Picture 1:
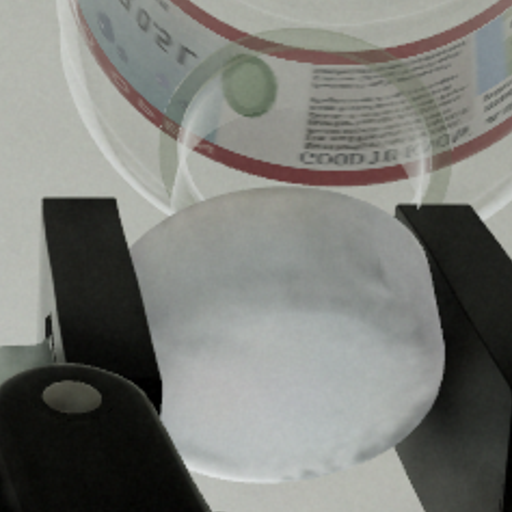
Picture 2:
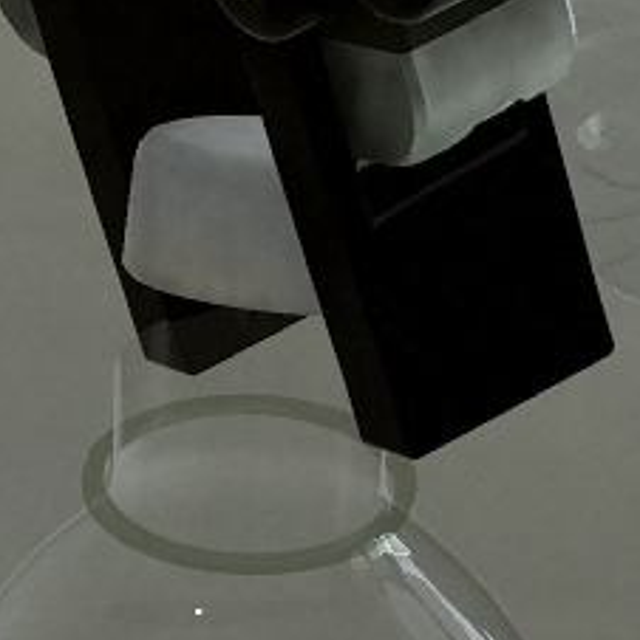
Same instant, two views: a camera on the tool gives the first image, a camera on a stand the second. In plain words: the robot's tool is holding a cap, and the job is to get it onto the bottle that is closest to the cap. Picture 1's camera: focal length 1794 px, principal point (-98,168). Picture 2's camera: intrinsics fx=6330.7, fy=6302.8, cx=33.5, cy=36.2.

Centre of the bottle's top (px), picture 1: (292,215)
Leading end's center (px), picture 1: (265,293)
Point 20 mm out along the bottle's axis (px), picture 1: (270,343)
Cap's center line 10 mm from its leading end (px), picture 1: (279,381)
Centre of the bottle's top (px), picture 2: (251,373)
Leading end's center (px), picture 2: (296,282)
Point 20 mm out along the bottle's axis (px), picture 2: (256,159)
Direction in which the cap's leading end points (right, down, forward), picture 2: [-0.08, 0.99, 0.15]
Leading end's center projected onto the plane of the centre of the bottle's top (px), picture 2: (293,369)
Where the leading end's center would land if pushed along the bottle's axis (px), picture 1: (274,243)
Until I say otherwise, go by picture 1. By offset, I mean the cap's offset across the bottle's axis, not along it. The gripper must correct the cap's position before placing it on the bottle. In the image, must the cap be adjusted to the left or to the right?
To the right
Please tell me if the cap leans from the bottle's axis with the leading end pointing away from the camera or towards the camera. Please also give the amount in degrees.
Towards, 14 degrees
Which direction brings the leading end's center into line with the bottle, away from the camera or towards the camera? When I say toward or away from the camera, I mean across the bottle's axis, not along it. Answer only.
Towards
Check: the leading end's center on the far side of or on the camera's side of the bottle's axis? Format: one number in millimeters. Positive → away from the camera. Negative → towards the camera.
+3
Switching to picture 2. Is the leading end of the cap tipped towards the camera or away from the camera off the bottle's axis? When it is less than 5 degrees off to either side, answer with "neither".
Towards
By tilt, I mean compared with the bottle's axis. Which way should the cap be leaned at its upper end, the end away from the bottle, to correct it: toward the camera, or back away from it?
Toward the camera
